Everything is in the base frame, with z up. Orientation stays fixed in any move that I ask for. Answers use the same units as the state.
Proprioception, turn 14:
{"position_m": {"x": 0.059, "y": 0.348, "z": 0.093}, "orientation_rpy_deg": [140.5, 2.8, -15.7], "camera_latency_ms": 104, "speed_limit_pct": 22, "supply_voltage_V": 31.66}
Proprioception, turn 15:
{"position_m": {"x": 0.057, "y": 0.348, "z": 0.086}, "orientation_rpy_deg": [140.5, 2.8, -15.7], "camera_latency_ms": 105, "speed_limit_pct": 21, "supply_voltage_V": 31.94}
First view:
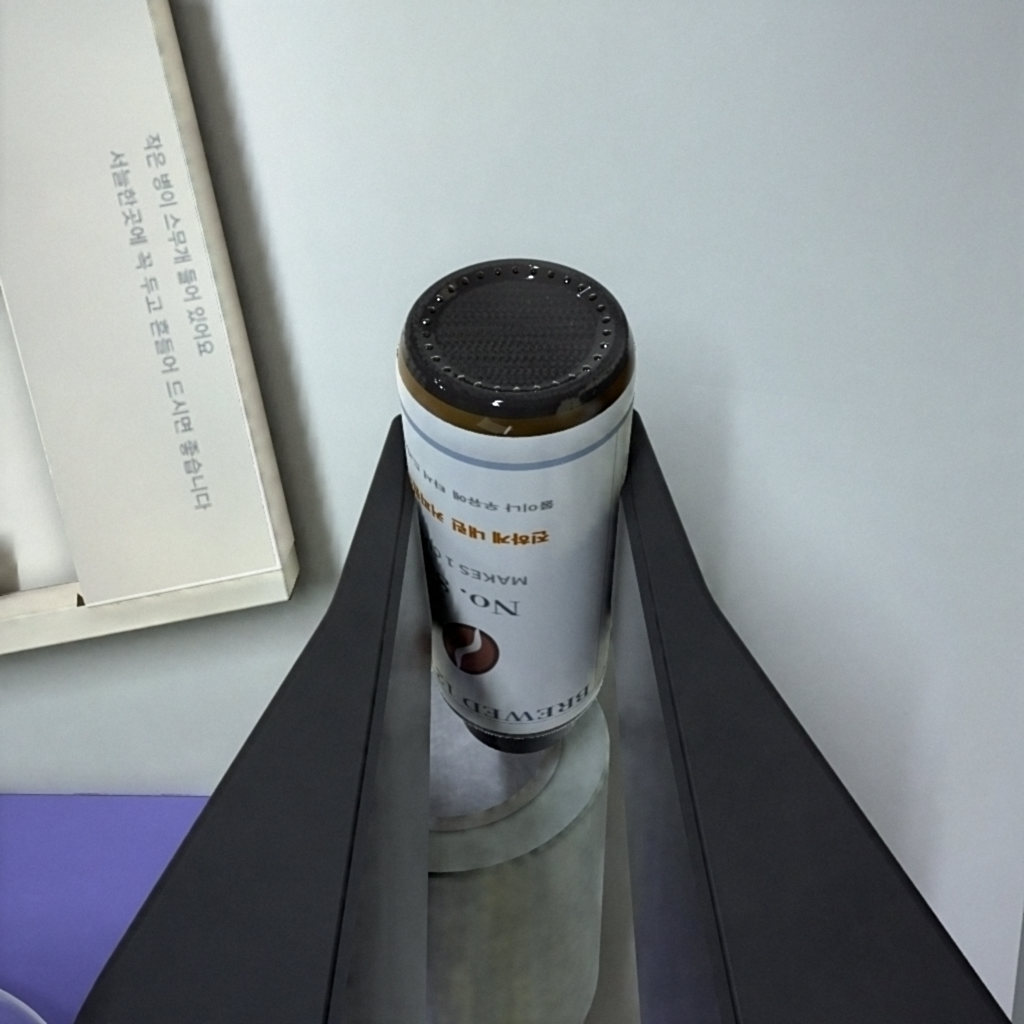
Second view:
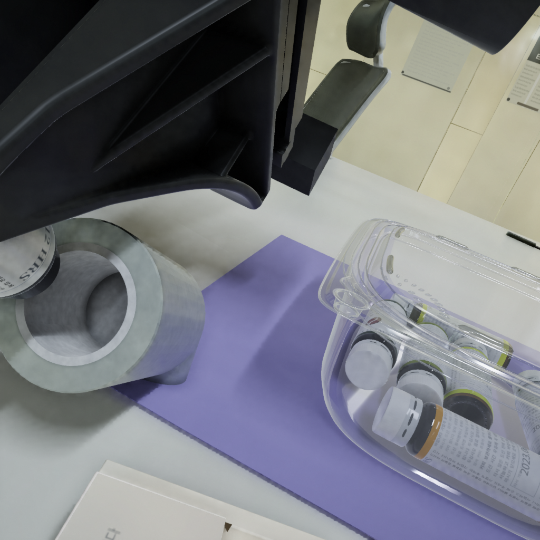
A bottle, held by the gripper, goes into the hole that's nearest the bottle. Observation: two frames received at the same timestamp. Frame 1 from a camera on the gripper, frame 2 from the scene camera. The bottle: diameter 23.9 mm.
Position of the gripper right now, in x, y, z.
{"x": 0.057, "y": 0.348, "z": 0.086}
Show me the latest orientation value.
[140.5, 2.8, -15.7]
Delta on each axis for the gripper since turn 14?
{"x": -0.002, "y": 0.000, "z": -0.007}
